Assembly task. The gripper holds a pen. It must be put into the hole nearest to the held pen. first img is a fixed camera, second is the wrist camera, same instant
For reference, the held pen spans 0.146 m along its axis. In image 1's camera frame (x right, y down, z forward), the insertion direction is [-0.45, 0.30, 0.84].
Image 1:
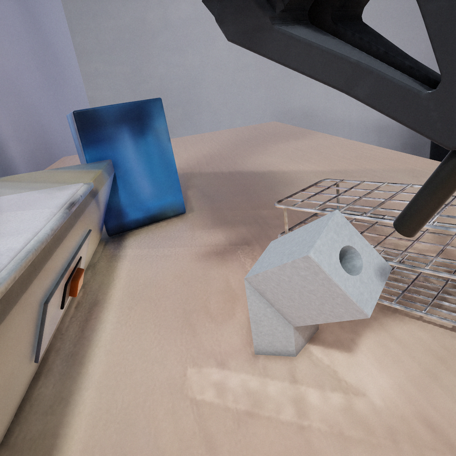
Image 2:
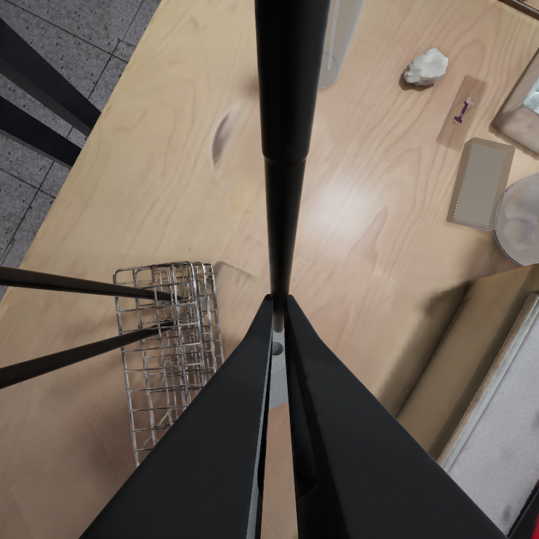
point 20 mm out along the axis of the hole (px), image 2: (275, 328)
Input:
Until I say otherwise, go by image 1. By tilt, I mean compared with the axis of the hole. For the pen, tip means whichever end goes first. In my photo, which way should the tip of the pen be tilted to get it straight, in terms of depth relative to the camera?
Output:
Toward the camera
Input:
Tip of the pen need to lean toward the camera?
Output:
Yes
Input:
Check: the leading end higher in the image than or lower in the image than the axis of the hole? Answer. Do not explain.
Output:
higher
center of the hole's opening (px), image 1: (351, 260)
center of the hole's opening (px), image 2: (275, 348)
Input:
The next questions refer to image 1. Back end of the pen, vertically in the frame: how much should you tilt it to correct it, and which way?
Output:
26°, down
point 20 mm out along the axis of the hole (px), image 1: (395, 247)
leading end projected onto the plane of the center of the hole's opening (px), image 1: (342, 250)
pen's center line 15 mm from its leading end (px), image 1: (432, 194)
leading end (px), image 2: (278, 326)
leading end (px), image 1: (403, 229)
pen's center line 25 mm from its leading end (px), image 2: (279, 312)
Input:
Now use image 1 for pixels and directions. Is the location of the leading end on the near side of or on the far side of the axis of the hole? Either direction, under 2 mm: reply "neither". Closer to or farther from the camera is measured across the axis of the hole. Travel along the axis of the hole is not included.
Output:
near side
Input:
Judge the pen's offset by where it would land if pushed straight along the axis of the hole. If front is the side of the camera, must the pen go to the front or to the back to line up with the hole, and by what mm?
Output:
To the back, 2.5 mm.
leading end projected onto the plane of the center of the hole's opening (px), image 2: (277, 354)
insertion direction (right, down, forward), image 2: [0.01, 0.86, 0.51]
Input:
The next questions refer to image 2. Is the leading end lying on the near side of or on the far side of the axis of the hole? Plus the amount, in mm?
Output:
4.8 mm to the near side
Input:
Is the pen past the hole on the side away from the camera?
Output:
No
